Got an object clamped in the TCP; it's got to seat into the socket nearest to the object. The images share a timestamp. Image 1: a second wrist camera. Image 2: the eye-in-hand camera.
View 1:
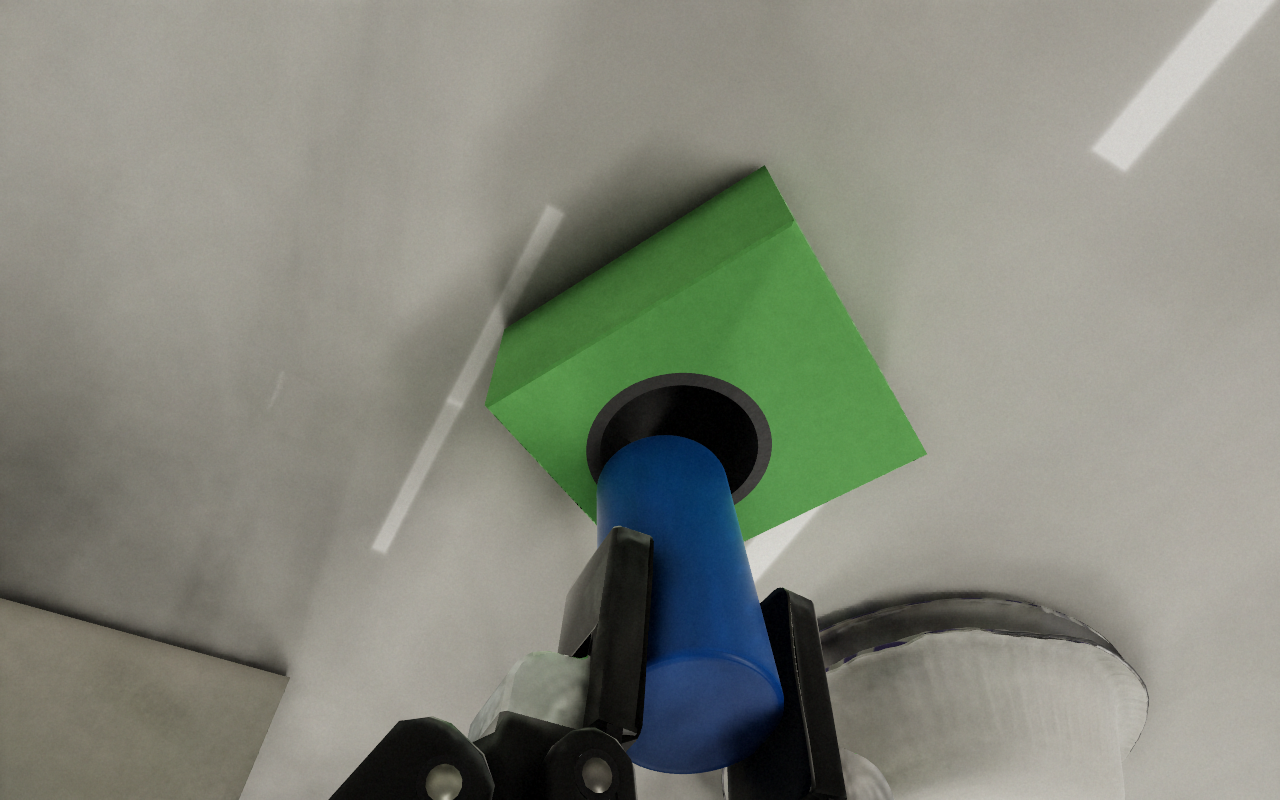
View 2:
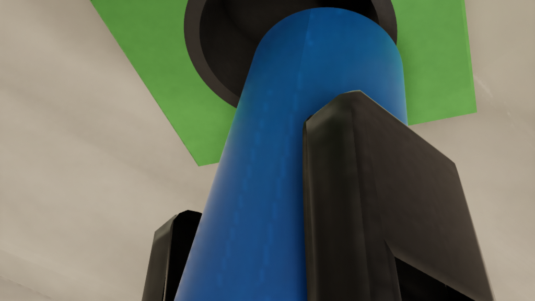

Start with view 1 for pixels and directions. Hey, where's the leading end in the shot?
(662, 488)

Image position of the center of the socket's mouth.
(679, 452)

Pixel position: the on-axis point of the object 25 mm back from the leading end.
(671, 563)

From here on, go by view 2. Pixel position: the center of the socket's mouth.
(288, 43)

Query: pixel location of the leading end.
(326, 74)

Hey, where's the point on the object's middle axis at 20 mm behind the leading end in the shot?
(318, 140)

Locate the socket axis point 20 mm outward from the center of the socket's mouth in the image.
(279, 109)

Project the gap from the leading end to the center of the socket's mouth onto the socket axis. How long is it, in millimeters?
2 mm

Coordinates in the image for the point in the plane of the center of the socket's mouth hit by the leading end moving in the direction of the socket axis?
(326, 69)

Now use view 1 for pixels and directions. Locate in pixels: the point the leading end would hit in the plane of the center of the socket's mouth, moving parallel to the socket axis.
(661, 483)

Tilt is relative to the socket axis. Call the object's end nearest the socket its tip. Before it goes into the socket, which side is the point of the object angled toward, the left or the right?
It's angled toward the left.

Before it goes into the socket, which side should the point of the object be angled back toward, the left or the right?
It should be angled back toward the right.

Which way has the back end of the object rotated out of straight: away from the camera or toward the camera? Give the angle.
Toward the camera, 3.3°

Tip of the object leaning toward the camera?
No

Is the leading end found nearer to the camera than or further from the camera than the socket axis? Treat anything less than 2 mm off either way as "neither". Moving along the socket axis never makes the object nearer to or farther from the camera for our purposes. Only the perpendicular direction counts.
further
